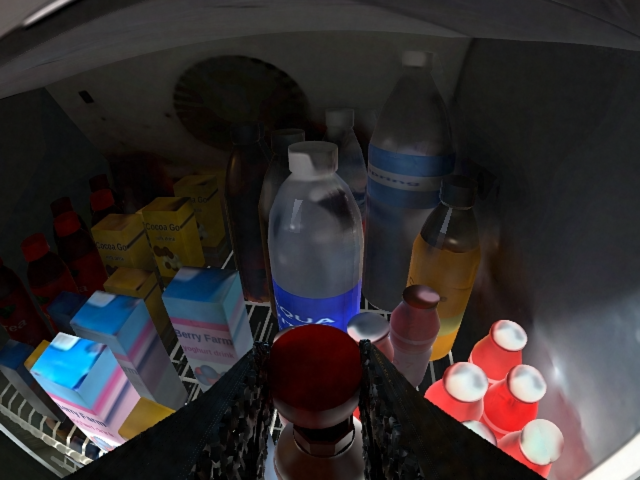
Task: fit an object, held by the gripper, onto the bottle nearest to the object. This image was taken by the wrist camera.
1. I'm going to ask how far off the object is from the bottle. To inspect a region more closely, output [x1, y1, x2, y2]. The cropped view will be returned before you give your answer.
[170, 280, 370, 480]
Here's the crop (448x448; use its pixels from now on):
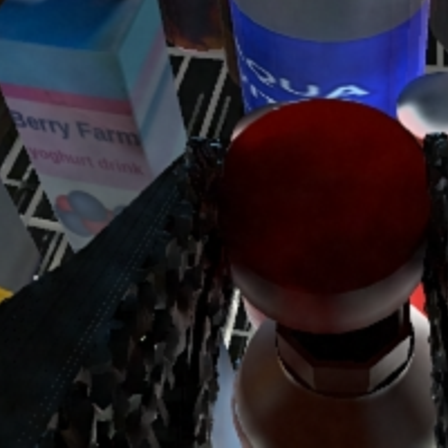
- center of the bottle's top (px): [343, 309]
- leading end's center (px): [327, 233]
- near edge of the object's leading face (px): [329, 333]
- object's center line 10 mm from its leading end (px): [325, 205]
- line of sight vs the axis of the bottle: 28.2 degrees
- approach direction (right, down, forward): [0.02, 0.86, 0.51]
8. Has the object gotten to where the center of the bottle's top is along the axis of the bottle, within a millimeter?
no
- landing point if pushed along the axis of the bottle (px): [331, 319]
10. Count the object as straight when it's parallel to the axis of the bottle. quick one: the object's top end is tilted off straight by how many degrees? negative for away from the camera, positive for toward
+11.8°
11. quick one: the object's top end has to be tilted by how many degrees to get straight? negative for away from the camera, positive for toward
-11.8°
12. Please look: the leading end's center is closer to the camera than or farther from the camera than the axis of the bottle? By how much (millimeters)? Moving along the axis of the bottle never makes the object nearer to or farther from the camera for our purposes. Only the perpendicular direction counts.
2 mm closer
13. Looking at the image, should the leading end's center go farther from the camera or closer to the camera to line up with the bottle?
farther
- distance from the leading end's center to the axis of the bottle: 3 mm
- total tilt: 11.8 degrees
